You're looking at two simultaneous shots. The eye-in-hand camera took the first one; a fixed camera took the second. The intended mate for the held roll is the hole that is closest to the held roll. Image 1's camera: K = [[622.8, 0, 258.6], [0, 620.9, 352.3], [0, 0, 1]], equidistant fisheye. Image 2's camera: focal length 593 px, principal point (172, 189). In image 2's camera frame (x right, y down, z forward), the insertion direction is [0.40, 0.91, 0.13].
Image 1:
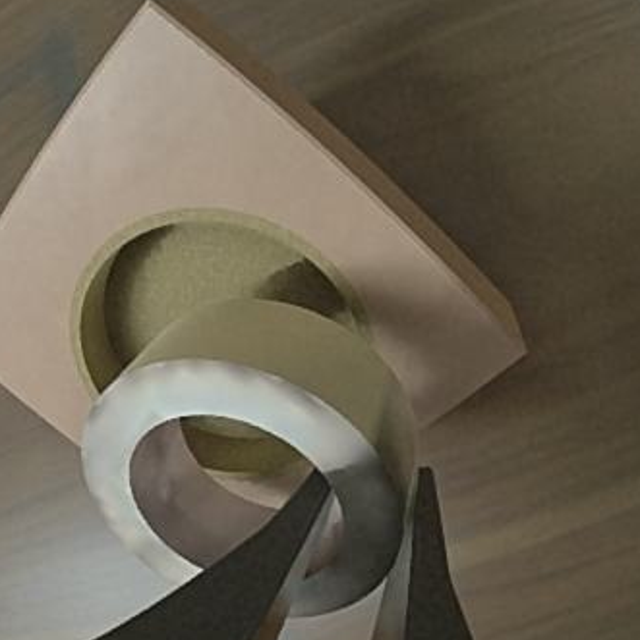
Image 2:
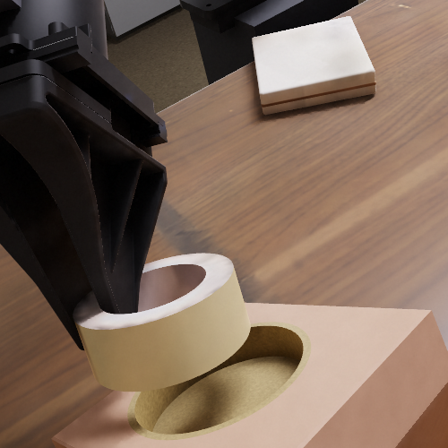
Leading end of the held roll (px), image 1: (269, 435)
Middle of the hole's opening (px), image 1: (215, 361)
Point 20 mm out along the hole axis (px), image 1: (193, 407)
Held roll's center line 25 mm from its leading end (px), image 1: (233, 505)
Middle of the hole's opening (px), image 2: (217, 374)
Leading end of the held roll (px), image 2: (171, 343)
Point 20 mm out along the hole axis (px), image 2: (197, 331)
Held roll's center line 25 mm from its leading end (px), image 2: (153, 290)
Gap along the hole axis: 14.6 mm
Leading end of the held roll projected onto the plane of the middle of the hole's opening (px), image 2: (184, 372)
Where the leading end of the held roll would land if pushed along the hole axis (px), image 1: (279, 400)
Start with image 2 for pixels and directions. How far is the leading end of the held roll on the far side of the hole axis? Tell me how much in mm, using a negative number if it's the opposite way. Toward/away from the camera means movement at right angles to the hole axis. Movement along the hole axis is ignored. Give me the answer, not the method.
+14.8
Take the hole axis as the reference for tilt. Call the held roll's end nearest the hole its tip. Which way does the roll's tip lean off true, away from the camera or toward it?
Away
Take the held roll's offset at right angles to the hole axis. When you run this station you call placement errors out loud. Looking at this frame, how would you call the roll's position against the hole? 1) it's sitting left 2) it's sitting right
1
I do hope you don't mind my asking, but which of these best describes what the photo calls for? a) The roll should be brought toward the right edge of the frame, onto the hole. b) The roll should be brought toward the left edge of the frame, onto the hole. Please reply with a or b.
a
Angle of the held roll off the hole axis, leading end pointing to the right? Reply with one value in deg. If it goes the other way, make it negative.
-6
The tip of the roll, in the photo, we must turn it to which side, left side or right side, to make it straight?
right
